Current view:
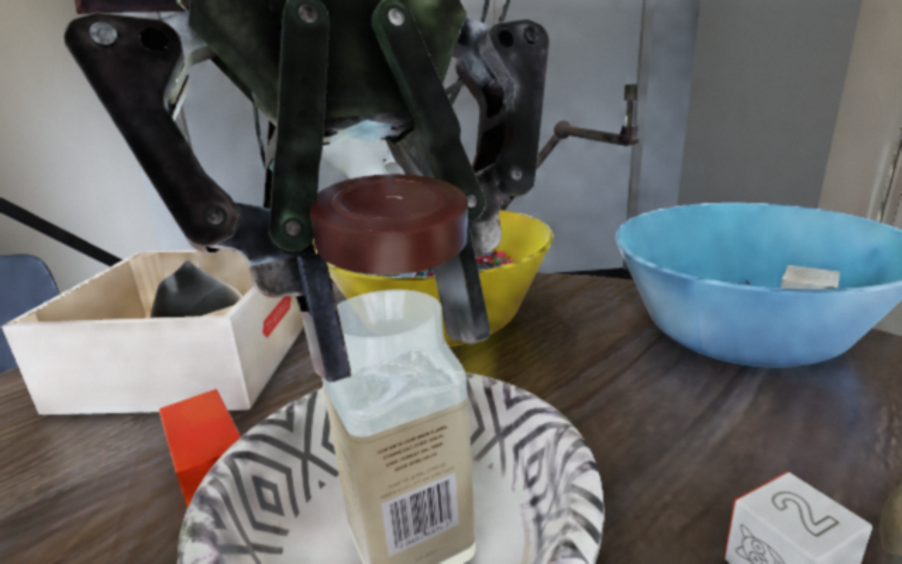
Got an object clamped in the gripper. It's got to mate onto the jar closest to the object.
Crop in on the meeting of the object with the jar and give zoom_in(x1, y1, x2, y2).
zoom_in(280, 100, 560, 380)
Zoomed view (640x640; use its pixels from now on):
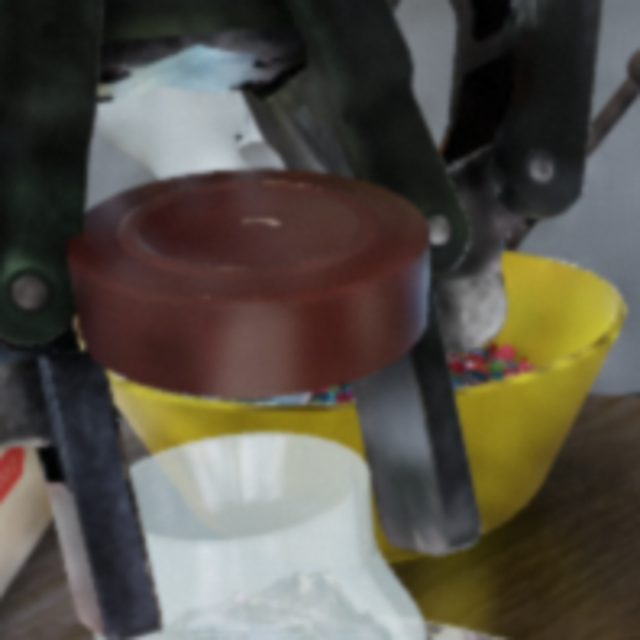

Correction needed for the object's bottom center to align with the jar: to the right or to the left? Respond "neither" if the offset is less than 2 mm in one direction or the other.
left

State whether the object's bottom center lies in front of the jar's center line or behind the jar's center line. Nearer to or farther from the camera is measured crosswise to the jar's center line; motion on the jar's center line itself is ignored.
in front

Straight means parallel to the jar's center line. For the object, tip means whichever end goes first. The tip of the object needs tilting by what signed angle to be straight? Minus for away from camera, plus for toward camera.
+9°

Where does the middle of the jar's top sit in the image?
x=236, y=484

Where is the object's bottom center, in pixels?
x=255, y=315

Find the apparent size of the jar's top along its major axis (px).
271 px

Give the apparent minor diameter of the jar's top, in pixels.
111 px

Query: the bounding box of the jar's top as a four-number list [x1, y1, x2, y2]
[100, 432, 369, 548]

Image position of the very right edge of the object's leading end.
x=424, y=304

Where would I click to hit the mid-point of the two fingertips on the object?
x=285, y=596

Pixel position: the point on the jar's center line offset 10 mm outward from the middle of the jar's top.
x=228, y=420

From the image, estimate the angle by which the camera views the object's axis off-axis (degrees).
64°

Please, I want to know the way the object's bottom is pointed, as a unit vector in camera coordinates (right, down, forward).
[-0.01, 0.86, 0.51]

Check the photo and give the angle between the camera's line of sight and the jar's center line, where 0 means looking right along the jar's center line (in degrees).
66°

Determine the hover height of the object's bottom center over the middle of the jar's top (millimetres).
27.8 mm

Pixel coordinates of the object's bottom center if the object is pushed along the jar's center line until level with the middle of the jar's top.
x=276, y=508
